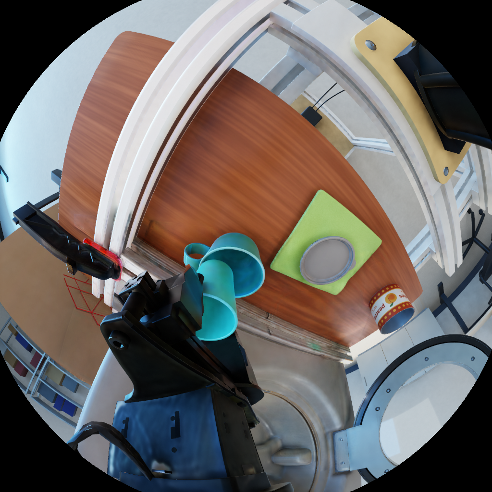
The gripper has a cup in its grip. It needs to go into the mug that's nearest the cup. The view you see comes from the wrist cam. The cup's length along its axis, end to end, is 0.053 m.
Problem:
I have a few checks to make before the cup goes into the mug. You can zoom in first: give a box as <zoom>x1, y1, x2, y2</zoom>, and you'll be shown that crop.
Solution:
<zoom>120, 220, 290, 390</zoom>
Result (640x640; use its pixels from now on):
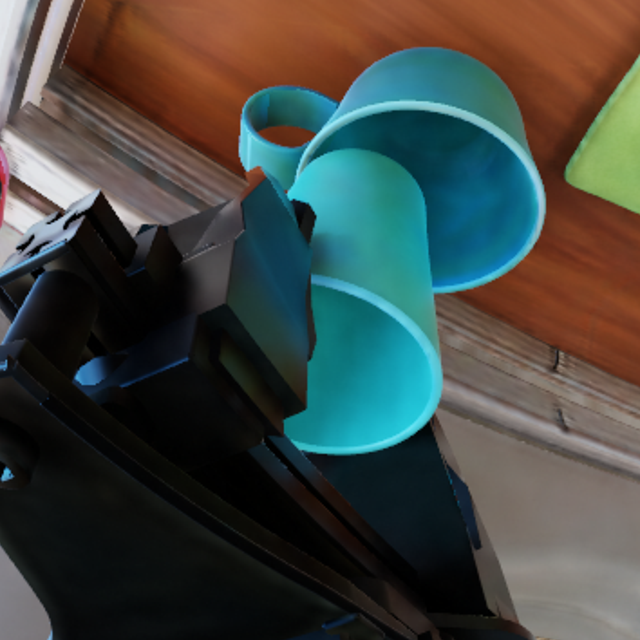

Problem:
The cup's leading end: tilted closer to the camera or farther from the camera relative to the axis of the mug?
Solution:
Farther

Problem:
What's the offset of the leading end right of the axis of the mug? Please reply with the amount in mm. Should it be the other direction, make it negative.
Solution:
-13.3

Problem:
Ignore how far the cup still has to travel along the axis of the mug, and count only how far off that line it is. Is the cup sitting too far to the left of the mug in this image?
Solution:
Yes

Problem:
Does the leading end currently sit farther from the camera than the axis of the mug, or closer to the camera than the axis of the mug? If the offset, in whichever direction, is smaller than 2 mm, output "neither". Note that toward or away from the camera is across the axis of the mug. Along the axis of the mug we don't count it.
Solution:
neither

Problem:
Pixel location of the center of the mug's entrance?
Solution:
(418, 210)

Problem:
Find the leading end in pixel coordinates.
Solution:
(359, 206)

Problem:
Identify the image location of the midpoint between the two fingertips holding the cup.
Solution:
(305, 340)

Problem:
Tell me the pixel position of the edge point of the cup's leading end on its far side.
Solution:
(349, 259)

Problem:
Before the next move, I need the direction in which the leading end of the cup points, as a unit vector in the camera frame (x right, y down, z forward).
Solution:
[0.01, -0.38, 0.92]

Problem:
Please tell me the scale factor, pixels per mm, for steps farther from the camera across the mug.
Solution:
3.2

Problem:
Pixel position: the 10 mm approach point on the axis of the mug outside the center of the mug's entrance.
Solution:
(413, 240)

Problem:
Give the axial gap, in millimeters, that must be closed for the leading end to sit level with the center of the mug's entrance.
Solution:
4.1 mm

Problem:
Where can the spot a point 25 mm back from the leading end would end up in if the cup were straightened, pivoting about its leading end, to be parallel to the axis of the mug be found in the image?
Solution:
(338, 288)
